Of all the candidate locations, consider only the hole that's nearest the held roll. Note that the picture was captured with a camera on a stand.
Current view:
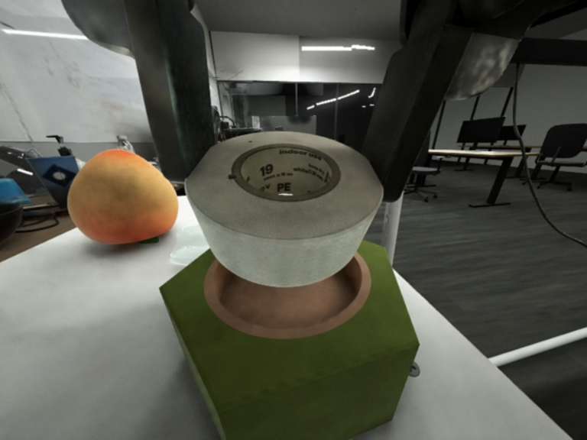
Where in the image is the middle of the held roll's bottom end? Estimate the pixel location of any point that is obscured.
[285, 215]
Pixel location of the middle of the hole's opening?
[288, 263]
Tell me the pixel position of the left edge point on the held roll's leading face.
[208, 215]
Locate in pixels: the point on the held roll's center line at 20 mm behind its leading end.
[287, 166]
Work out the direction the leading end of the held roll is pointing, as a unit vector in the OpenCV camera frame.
[-0.05, 0.70, 0.72]
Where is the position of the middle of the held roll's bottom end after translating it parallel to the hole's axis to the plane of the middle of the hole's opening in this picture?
[287, 263]
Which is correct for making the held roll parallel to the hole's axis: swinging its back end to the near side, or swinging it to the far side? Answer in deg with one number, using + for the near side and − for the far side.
-23
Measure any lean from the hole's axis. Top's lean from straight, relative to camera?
23° toward the camera.
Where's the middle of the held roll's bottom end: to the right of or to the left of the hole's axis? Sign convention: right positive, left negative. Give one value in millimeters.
-0.4
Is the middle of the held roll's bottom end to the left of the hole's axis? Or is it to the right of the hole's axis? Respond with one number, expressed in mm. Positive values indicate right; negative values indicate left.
-0.4
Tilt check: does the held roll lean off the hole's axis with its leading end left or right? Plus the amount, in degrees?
Left, 3°
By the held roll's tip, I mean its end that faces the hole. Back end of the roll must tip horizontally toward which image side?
Left
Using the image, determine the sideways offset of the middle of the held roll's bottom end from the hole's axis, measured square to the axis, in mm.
0.4 mm
